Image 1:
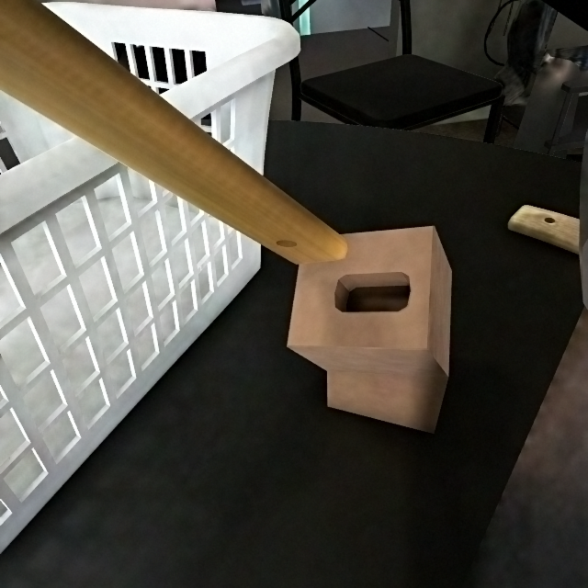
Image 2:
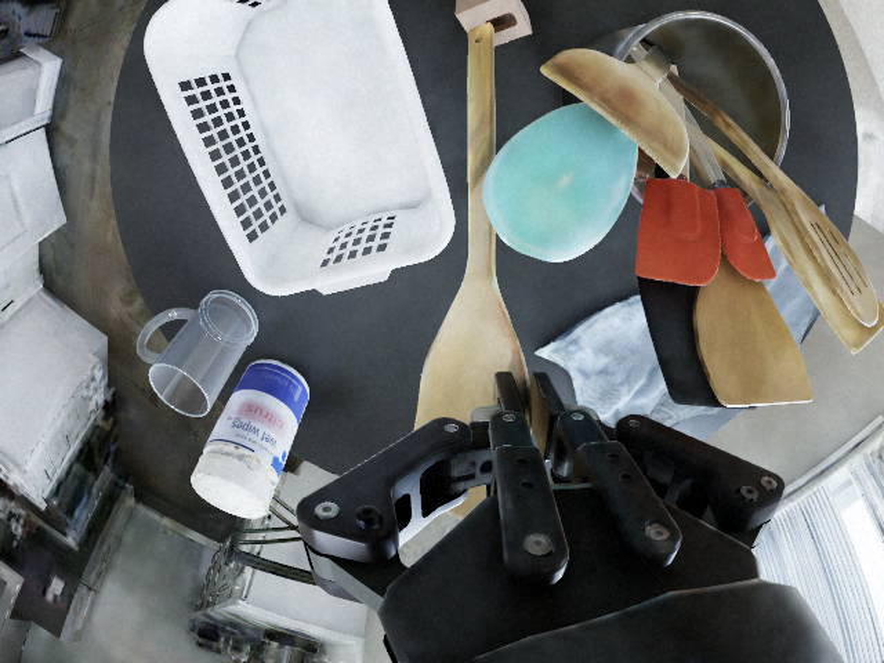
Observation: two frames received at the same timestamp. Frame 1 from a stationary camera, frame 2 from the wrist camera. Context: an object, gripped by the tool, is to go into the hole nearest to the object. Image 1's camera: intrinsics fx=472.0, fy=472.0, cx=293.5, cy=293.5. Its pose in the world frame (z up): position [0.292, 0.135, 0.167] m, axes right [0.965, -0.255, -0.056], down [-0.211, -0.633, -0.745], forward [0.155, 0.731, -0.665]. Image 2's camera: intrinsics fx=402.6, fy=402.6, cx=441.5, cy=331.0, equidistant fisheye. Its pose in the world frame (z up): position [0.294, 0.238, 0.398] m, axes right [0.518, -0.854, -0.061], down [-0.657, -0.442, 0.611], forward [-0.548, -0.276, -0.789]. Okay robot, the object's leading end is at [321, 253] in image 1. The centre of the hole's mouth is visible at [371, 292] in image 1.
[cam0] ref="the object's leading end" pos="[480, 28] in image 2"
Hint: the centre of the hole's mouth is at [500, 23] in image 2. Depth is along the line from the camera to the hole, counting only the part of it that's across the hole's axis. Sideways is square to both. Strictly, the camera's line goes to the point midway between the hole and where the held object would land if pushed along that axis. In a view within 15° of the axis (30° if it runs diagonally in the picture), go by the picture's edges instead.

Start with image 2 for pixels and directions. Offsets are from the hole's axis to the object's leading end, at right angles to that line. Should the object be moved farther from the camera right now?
Yes

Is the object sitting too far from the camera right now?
No

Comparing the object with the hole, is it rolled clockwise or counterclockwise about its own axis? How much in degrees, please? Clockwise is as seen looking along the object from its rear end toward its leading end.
0°

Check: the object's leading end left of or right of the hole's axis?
left

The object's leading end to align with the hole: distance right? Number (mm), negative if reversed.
14.8

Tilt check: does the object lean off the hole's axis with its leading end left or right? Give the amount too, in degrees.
0°

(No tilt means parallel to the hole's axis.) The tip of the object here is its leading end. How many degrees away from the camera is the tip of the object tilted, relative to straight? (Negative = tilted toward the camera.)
-8°
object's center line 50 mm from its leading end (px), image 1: [217, 181]
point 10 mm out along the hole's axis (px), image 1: [361, 279]
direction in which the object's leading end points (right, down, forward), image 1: [0.50, 0.24, 0.83]
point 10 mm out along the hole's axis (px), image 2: [501, 28]
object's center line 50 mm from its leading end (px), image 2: [480, 69]
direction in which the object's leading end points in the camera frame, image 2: [0.06, -0.98, 0.20]
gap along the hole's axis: 12.9 mm
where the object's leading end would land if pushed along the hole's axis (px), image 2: [480, 21]
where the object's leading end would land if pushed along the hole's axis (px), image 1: [336, 270]
